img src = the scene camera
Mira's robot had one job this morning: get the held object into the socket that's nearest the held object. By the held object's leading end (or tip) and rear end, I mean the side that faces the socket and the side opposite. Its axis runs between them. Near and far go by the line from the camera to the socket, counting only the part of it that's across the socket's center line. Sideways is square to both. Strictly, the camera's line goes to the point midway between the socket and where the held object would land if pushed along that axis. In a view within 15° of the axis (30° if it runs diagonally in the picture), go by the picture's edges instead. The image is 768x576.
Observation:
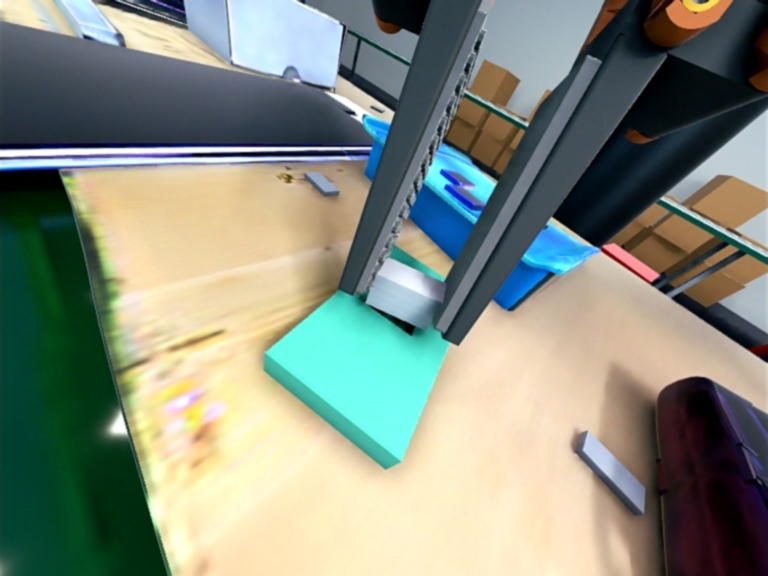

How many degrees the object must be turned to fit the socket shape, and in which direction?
12° clockwise
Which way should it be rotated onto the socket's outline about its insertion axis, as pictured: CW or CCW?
CW
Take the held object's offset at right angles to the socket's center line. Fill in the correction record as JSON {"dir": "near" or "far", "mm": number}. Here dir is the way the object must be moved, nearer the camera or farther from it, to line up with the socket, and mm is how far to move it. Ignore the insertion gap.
{"dir": "far", "mm": 2.1}
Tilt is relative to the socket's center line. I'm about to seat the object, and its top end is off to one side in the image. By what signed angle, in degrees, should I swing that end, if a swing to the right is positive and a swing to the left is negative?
3°
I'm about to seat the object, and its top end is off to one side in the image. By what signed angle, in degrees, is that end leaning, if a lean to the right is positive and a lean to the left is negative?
-3°
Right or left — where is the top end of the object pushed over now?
It is pushed over to the left.
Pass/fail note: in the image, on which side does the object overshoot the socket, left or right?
Right
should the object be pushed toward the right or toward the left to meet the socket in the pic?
toward the left
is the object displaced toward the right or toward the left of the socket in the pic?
toward the right
